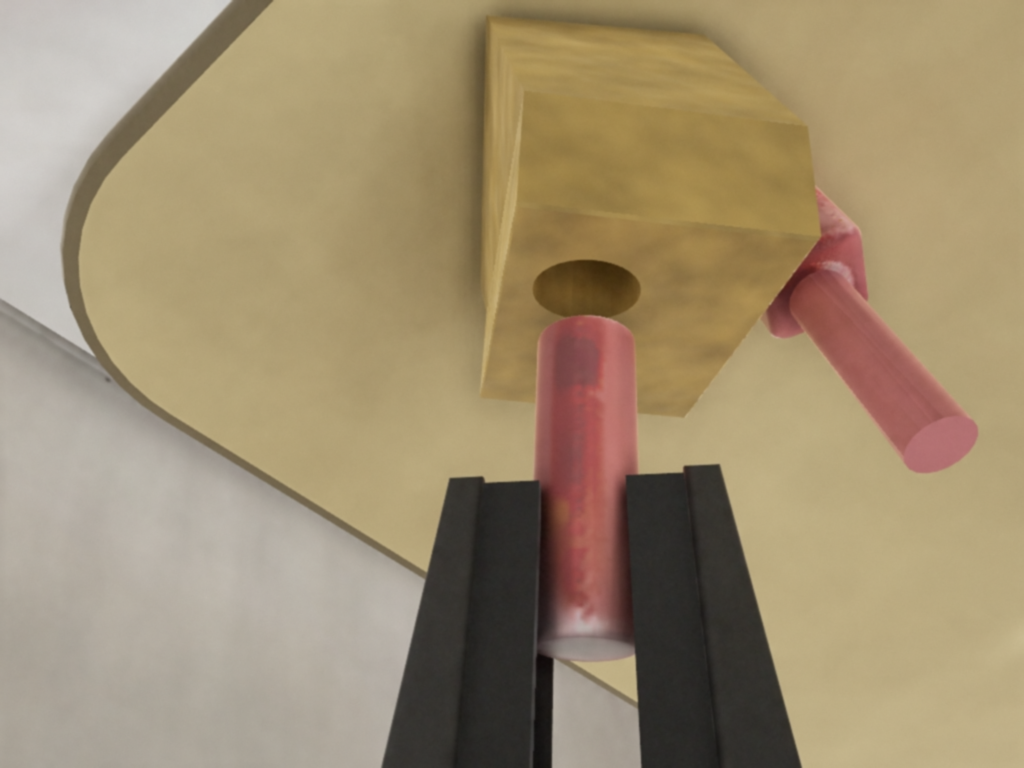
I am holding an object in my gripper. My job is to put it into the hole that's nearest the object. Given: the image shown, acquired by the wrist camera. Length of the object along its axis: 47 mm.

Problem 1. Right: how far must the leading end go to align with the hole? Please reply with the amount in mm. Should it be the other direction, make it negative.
-0.1

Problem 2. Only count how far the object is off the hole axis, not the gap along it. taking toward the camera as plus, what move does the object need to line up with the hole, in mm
-1.7 mm

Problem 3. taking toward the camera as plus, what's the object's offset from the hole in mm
+1.7 mm

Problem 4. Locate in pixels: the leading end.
(586, 337)

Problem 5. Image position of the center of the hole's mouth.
(586, 291)

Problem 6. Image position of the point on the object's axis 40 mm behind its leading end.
(586, 594)

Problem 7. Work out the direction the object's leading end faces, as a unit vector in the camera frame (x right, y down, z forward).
[0.04, -0.86, 0.51]

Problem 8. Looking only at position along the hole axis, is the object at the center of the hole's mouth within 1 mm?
No

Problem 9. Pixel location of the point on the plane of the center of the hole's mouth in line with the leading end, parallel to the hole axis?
(587, 285)

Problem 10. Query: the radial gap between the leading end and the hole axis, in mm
1.7 mm
